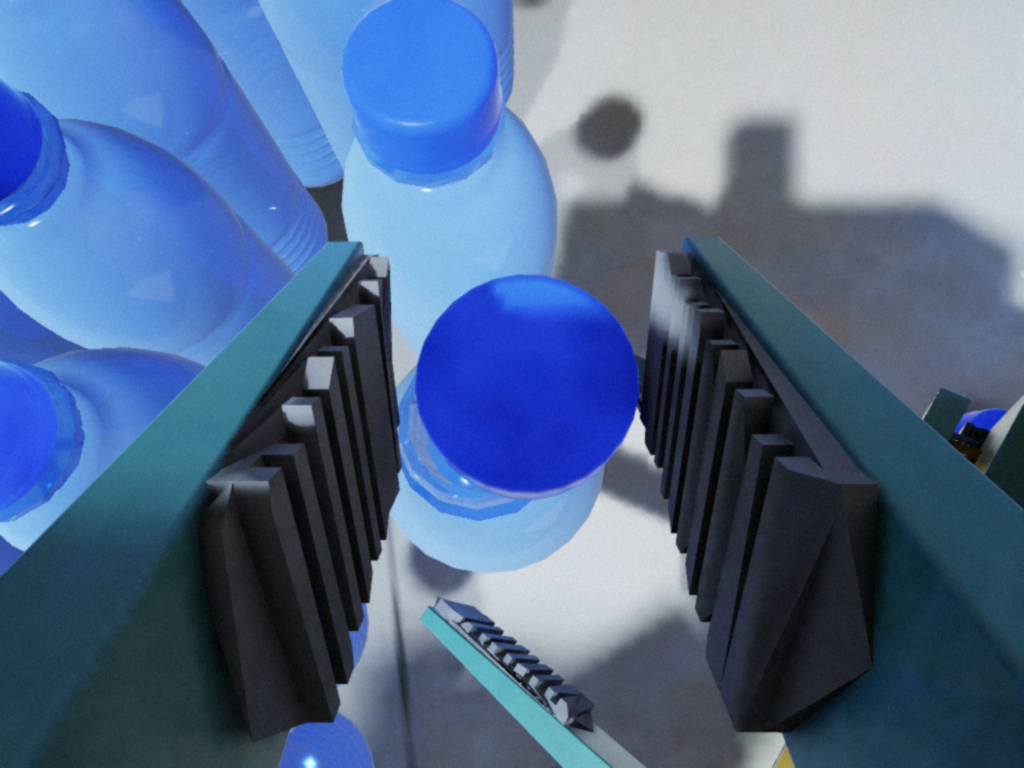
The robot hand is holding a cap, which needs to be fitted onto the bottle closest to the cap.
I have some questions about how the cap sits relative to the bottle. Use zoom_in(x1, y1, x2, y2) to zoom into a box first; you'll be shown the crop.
zoom_in(330, 140, 750, 560)
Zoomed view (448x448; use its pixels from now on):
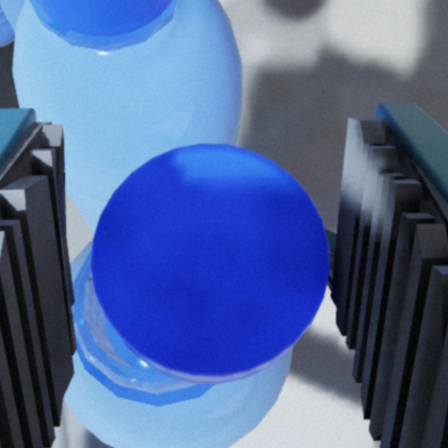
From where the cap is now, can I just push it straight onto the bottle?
Not yet. Shift the cap 8.2 mm left and 2.0 mm down in the image. Then guide it straight on.
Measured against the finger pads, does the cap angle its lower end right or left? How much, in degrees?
0 degrees
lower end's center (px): [209, 274]
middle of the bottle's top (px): [153, 299]
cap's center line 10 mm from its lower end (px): [209, 259]
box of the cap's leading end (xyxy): [101, 172, 316, 384]
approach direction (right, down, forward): [0.01, 0.19, 0.98]
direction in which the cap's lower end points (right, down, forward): [0.01, 0.21, 0.98]
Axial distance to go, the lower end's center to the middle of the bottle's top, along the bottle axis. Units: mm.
Unclear from nearly end-on: probably 8 to 19 mm. A side view would settle it.
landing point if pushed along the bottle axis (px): [208, 285]
